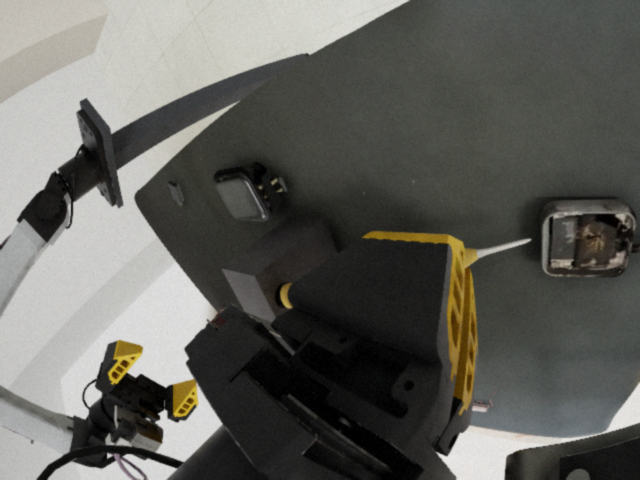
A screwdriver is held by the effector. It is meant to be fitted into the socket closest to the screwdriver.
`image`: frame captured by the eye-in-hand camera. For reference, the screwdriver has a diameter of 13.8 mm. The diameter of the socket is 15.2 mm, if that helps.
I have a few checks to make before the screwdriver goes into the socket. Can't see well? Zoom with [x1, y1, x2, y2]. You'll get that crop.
[240, 240, 340, 340]
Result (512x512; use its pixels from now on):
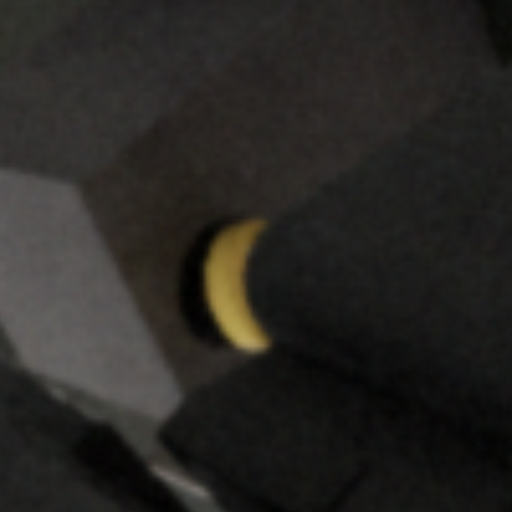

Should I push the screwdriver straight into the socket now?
Not yet. Swing the screwdriver's back end 19 degrees toward the bottom of the picture and 4 degrees nearer to the camera, pivoting on its leading end. Move the screwdriver 3 mm further from the camera. Then push it straight in.

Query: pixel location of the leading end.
(240, 288)

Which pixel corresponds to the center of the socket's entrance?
(229, 281)

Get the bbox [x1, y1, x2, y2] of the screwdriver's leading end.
[199, 226, 279, 350]

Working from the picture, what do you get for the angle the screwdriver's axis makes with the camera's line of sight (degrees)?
52 degrees

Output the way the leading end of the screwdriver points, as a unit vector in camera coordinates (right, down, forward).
[-0.83, 0.25, 0.49]

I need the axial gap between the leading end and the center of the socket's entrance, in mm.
5 mm

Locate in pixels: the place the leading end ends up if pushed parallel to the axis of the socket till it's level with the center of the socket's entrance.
(211, 281)
